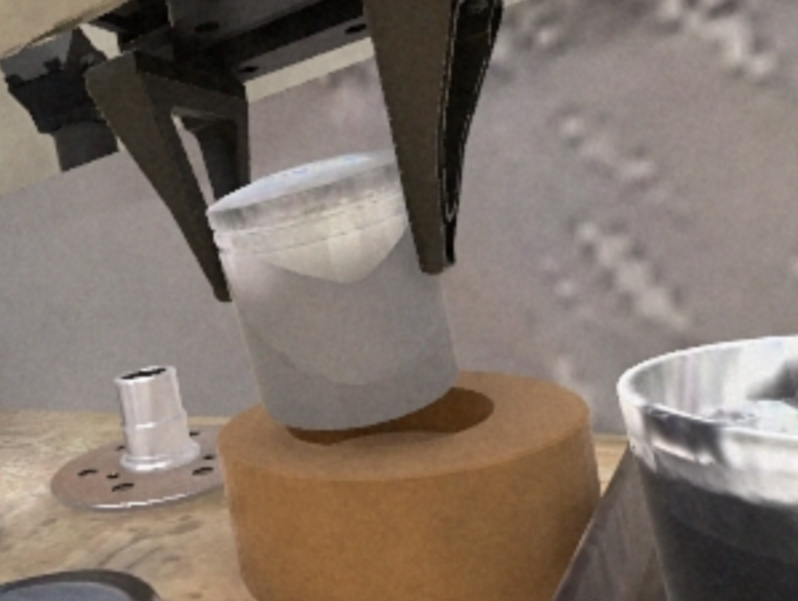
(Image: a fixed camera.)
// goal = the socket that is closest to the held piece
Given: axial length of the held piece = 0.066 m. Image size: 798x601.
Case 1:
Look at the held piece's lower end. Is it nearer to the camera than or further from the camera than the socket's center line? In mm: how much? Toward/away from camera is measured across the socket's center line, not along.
Unclear from this view: probably between 3.0 mm nearer and 9.0 mm further. I'd look again from closer, or from another side.

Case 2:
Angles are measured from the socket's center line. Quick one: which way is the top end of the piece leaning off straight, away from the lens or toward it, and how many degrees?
Toward the lens, 10°

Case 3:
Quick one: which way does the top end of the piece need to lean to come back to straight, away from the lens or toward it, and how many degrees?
Away from the lens, 10°

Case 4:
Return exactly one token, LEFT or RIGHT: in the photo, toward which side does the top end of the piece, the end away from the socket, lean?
LEFT

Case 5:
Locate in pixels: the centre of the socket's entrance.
[384, 412]

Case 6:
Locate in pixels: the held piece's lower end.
[356, 382]

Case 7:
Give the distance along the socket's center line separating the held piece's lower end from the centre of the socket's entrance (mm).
9.6

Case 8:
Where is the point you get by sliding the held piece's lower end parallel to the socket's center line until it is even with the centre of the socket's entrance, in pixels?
[361, 413]

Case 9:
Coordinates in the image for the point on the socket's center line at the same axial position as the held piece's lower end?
[379, 380]

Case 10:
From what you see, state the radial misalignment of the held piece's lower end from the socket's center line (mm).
6.8
